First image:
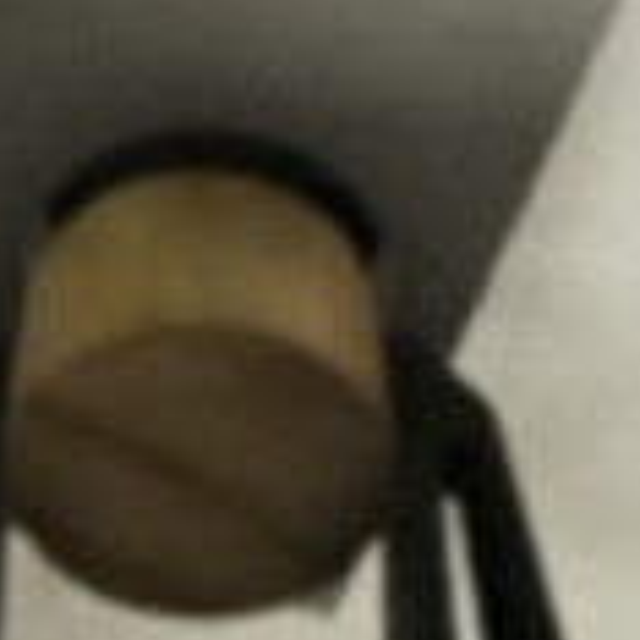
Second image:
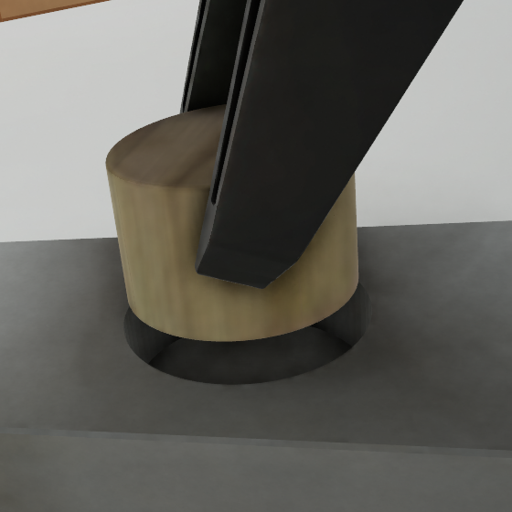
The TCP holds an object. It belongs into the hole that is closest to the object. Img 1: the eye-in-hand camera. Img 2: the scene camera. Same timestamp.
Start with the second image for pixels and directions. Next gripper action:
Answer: Swing the object's rear end 3° toward the camera, pivoting on its leading end. Then guide it straight in.
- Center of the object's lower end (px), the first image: (198, 317)
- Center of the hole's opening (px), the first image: (206, 287)
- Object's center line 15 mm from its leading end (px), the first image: (197, 427)
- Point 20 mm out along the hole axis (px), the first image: (192, 428)
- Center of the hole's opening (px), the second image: (242, 312)
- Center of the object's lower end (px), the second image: (239, 284)
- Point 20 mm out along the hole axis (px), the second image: (229, 186)
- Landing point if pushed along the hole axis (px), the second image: (242, 313)
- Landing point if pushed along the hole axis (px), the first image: (201, 285)
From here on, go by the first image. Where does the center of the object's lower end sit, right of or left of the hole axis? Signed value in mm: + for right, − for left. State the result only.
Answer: -0.5
